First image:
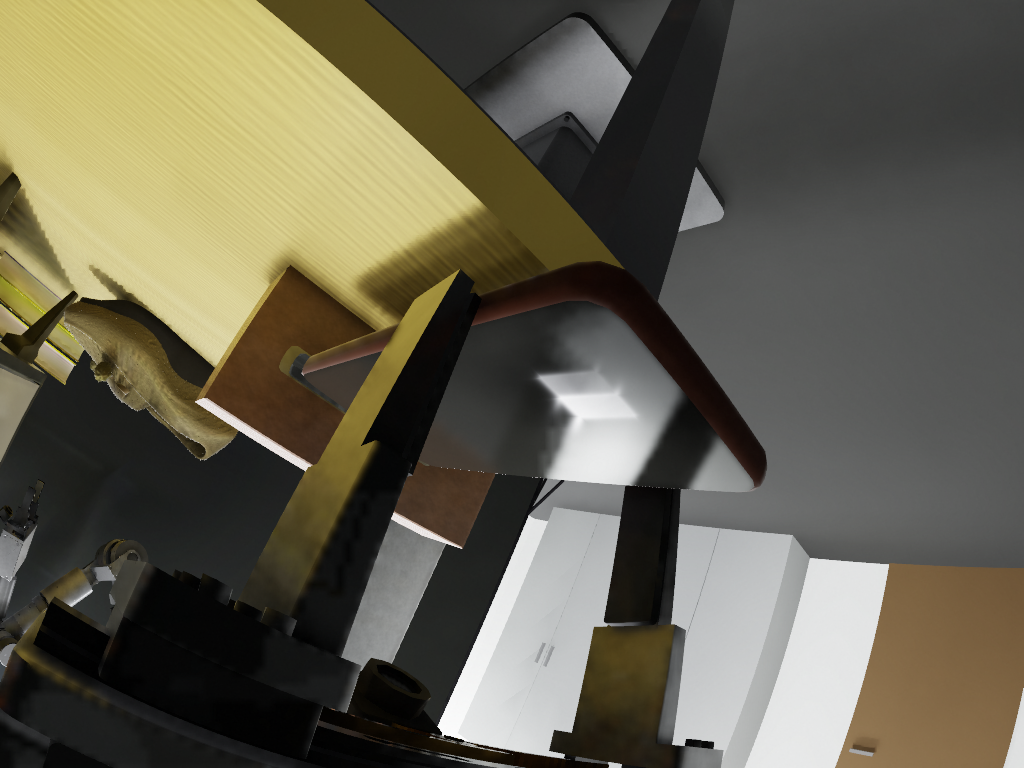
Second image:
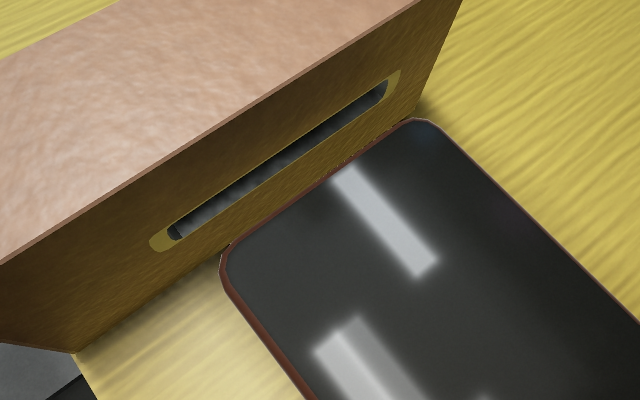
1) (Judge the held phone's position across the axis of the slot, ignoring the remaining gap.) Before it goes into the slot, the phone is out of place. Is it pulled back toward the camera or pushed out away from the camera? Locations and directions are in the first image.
Pulled back

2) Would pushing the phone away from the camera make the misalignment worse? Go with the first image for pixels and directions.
No

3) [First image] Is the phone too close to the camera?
Yes.

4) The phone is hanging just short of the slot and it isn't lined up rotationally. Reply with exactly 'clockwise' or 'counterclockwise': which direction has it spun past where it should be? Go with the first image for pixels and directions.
clockwise

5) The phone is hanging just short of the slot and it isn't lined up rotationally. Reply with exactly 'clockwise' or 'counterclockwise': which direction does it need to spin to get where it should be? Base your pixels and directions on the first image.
counterclockwise

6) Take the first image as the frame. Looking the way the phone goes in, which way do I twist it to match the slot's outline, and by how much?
Counterclockwise, 2°

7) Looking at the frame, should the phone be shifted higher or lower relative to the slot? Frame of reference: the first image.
Higher

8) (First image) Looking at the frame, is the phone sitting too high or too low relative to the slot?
Too low

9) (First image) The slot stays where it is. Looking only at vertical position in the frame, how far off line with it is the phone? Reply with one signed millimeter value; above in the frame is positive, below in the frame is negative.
-2.7 mm
